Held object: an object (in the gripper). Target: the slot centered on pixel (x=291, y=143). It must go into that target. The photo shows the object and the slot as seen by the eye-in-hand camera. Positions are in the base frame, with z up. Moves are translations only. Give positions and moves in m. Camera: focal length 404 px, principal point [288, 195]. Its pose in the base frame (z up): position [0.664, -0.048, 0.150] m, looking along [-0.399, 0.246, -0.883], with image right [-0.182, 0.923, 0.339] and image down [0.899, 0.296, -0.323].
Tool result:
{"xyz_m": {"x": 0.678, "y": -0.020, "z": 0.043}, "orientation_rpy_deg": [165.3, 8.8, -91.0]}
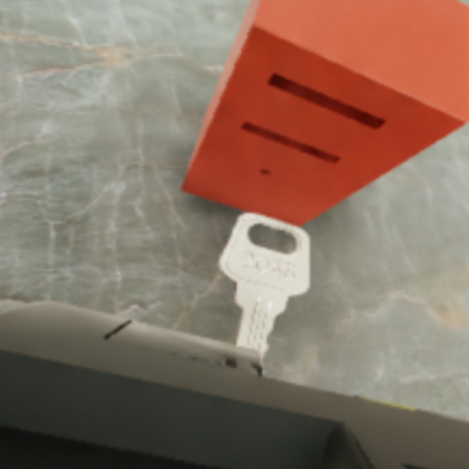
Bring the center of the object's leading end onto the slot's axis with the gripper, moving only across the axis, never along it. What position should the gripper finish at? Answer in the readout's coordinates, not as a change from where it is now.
{"x": 0.678, "y": -0.024, "z": 0.056}
